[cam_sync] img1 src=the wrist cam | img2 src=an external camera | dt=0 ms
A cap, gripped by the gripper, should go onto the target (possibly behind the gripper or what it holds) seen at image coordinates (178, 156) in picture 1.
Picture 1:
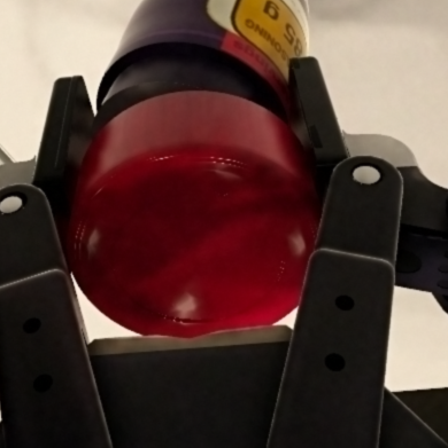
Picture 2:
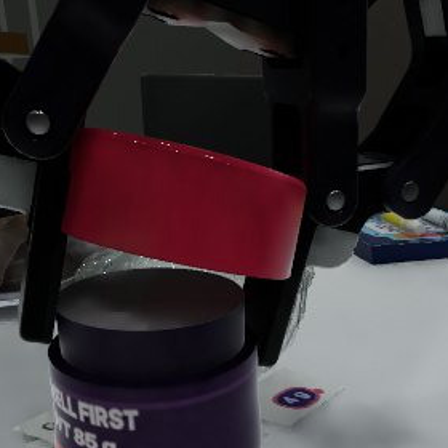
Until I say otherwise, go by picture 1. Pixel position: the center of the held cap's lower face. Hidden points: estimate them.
(195, 192)
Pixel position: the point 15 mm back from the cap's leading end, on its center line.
(197, 238)
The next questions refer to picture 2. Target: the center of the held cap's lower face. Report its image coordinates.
(178, 252)
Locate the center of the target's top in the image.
(152, 294)
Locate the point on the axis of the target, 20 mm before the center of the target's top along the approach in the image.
(145, 205)
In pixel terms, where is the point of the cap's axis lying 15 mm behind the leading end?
(191, 184)
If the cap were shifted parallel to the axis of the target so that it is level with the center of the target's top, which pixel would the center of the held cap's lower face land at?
(180, 293)
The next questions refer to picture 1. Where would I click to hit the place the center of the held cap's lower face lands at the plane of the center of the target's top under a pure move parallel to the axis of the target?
(205, 162)
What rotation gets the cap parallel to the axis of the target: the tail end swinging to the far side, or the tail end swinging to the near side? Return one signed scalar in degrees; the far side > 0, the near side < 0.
+13
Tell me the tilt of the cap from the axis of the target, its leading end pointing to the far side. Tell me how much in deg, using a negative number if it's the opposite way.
+13
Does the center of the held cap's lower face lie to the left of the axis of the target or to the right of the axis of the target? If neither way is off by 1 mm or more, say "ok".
Right
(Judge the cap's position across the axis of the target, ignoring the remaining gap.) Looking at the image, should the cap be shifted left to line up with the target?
Yes
